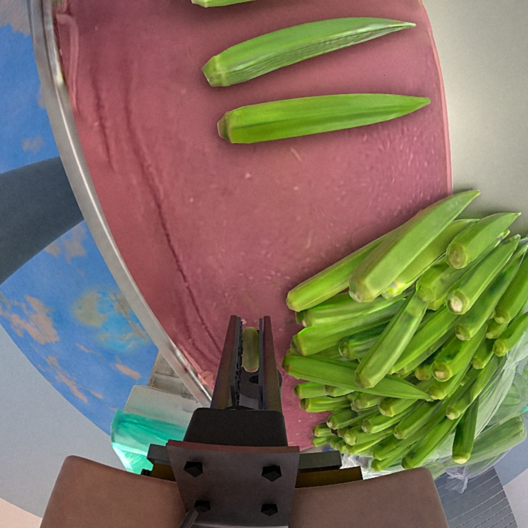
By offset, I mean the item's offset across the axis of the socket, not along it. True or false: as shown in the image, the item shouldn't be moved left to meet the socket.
True
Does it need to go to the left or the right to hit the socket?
right
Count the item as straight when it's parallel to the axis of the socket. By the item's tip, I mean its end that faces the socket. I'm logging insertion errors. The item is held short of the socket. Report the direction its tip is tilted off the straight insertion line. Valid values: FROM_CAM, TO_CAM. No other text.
TO_CAM
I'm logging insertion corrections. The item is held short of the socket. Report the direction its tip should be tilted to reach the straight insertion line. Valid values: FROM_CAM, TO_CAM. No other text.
FROM_CAM
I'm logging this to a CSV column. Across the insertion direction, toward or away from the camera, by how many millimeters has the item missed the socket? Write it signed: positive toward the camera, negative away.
8.0
